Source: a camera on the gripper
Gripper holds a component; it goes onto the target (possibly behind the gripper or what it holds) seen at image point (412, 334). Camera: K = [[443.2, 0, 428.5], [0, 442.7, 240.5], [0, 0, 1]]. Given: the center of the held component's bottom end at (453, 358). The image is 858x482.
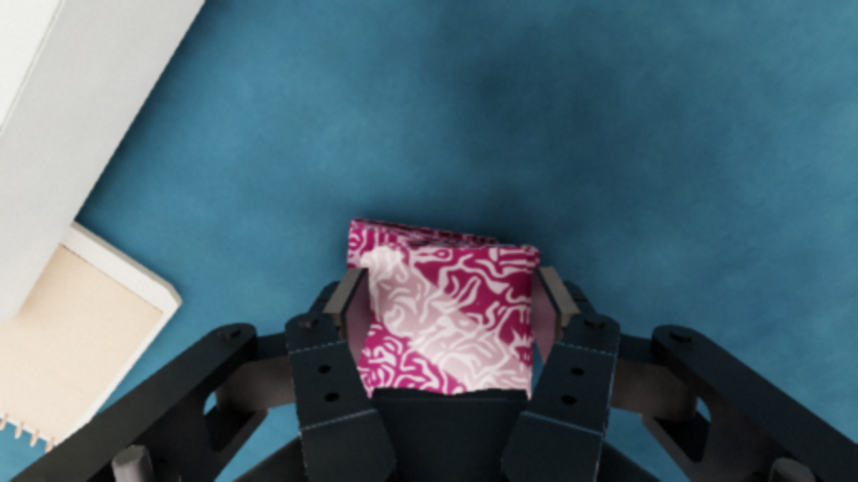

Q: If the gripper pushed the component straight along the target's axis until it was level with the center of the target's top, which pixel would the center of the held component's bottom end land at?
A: (455, 335)
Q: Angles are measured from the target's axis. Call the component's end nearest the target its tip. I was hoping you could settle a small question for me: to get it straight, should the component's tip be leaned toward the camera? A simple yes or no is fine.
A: Yes
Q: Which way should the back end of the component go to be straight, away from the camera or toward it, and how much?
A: Away from the camera, 16 degrees.
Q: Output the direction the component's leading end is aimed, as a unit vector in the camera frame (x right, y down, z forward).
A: [0.05, -0.22, 0.97]
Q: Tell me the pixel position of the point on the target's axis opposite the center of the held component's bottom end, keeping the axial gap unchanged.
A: (407, 357)
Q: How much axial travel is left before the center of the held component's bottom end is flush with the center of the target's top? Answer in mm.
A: 12.8 mm
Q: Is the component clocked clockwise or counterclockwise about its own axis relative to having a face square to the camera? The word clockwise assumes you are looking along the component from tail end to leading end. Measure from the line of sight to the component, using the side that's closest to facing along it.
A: Clockwise
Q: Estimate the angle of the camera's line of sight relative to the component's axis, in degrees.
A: 28°
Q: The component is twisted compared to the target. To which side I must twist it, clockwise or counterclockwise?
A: Clockwise
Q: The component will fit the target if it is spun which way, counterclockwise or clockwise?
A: clockwise
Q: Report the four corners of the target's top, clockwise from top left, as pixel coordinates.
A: (348, 226), (509, 255), (462, 420), (335, 396)
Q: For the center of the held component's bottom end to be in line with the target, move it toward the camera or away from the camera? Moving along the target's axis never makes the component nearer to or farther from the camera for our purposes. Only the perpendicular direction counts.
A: Away
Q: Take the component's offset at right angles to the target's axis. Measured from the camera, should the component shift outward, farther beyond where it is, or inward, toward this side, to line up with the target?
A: Outward
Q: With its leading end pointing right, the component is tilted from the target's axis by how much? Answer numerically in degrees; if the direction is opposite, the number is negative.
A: -1
